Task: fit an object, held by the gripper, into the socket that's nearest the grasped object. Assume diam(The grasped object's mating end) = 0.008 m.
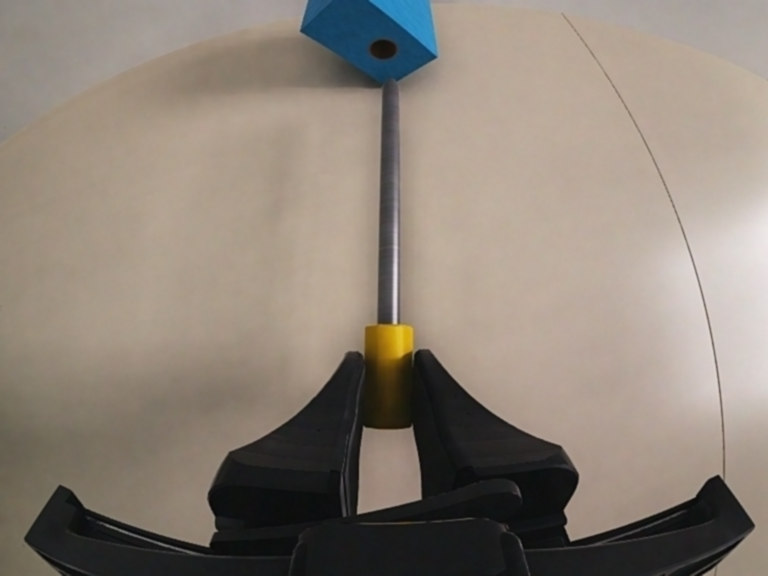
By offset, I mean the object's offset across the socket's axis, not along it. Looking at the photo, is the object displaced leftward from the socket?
No

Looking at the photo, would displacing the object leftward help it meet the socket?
Yes

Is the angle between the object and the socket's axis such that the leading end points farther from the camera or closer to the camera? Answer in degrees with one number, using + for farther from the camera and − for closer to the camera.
1

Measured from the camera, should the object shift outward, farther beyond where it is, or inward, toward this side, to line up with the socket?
Outward
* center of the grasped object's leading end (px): (390, 81)
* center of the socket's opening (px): (383, 49)
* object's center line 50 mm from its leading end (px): (390, 167)
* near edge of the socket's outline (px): (383, 40)
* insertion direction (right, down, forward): [0.00, -0.97, 0.22]
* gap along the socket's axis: 27.2 mm
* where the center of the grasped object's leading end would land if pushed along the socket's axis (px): (390, 47)
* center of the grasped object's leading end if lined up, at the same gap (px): (383, 84)
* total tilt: 1°
